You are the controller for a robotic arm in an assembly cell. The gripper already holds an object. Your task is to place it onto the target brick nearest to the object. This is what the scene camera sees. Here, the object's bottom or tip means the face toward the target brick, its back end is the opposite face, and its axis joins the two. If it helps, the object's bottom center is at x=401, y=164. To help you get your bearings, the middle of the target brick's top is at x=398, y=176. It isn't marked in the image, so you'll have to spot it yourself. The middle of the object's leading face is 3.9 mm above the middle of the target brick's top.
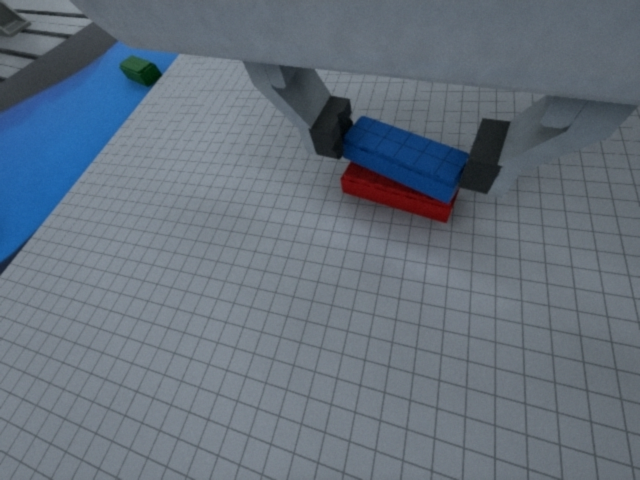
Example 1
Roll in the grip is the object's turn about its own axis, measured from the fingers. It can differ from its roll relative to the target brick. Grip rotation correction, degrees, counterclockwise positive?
+12°
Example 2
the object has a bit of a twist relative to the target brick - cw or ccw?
cw
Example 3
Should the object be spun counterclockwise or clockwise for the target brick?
Counterclockwise
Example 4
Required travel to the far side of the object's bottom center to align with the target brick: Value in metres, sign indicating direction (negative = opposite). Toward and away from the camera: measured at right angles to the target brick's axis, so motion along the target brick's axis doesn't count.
-0.0028
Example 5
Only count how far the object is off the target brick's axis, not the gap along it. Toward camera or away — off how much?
2.8 mm away from the camera.
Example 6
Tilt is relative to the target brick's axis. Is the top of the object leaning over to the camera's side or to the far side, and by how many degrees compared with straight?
To the camera's side, 4 degrees.
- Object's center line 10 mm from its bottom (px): x=402, y=147
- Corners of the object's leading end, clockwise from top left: x=363, y=132, x=468, y=173, x=448, y=204, x=342, y=157
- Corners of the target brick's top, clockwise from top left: x=355, y=152, x=461, y=177, x=450, y=205, x=341, y=175
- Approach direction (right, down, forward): [0.18, 0.48, 0.86]
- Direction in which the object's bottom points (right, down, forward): [0.21, 0.41, 0.89]
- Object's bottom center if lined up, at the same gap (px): x=399, y=169
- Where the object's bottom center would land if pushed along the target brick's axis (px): x=400, y=171
